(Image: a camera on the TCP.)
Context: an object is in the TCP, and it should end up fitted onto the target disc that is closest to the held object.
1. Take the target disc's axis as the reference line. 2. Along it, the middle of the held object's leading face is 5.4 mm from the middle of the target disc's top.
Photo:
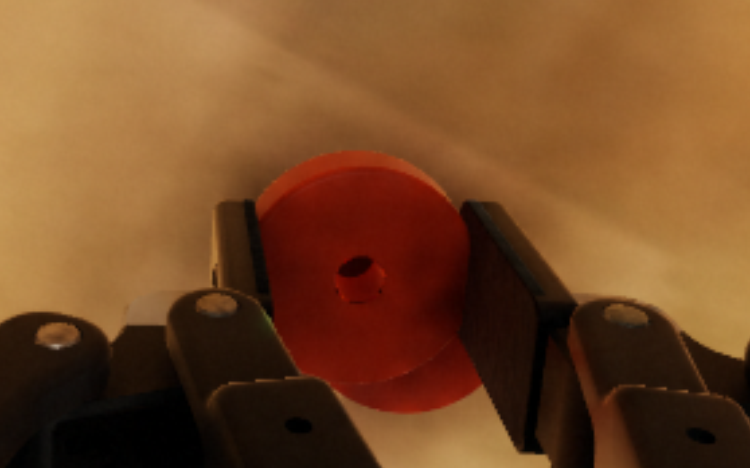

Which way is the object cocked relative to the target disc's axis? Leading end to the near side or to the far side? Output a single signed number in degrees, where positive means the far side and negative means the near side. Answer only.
-2.2
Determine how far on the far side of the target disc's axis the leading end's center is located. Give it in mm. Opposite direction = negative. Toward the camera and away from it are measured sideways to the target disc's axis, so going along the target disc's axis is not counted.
-15.3
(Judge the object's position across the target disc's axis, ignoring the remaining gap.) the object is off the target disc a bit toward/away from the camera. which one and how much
toward, 15.3 mm
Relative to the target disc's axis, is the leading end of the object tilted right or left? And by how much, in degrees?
5.2° left
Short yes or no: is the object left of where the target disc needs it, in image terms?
Yes
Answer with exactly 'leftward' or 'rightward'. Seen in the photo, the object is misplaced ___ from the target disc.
leftward
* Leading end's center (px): (350, 255)
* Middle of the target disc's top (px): (404, 318)
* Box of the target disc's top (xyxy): [297, 216, 514, 415]
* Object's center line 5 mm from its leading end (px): (355, 268)
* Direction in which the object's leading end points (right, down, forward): [0.00, -0.24, 0.97]
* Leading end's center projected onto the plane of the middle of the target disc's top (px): (348, 242)
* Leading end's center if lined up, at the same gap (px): (408, 333)
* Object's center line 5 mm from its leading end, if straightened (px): (352, 267)
